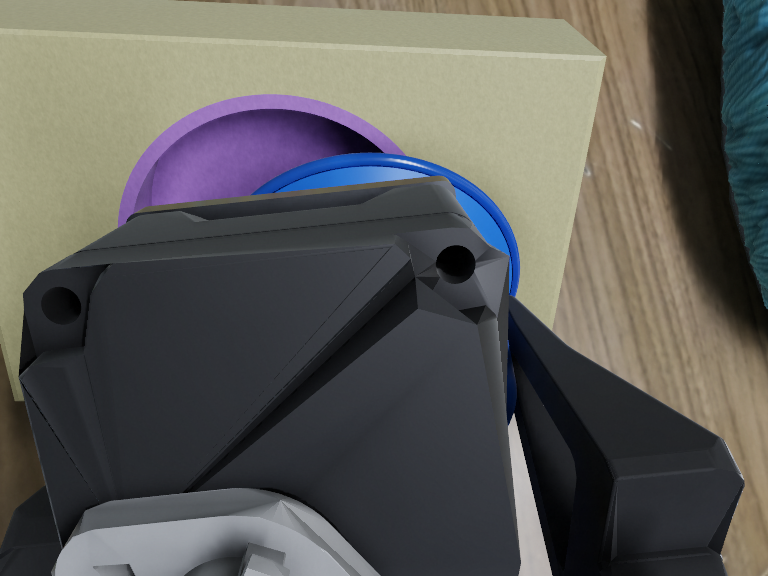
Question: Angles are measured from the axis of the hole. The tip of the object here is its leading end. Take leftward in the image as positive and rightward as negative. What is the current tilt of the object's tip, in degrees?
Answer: 3°
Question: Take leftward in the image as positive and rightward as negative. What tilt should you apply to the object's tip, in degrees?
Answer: -3°
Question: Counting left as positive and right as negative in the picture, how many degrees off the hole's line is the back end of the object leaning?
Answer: -3°
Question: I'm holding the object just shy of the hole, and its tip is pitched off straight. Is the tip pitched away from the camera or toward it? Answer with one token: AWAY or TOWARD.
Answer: TOWARD
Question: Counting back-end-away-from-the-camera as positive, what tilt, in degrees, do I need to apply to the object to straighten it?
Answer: -11 degrees
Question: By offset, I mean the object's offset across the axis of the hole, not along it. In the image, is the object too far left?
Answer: No
